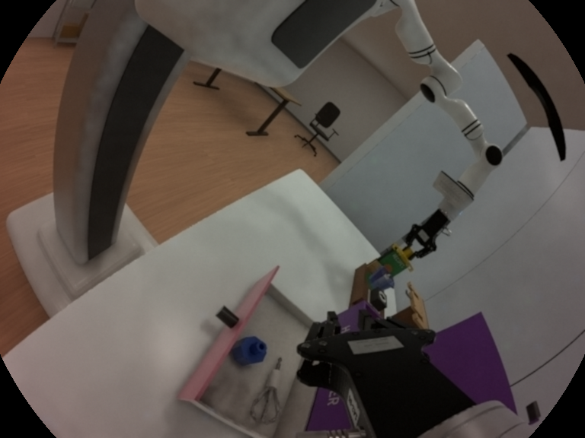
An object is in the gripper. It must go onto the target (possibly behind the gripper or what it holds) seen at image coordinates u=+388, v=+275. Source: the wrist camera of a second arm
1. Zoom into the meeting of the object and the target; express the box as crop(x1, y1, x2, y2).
crop(350, 220, 450, 320)
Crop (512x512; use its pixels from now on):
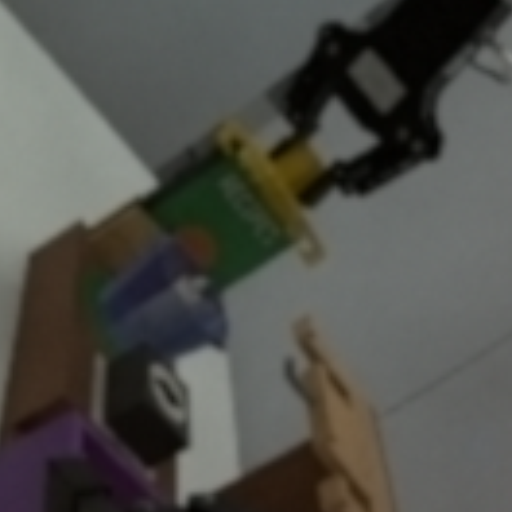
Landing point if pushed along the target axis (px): [176, 258]
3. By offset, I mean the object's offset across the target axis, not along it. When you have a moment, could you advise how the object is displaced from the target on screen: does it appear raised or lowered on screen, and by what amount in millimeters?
Raised, 19 mm
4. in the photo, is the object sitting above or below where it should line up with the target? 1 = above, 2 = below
1
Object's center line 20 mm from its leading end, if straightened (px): [293, 179]
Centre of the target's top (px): [195, 286]
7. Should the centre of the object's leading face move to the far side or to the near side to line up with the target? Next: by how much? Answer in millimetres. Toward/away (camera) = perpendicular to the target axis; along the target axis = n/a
Hard to tell from this view: somewhere between 6 mm to the near side and 24 mm to the far side. I'd look again from closer, or from another side.
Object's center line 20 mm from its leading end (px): [293, 178]
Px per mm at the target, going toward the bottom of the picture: 1.8
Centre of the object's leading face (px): [261, 201]
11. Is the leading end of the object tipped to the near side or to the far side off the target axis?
Near side
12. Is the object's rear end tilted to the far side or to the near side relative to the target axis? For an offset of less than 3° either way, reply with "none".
Far side
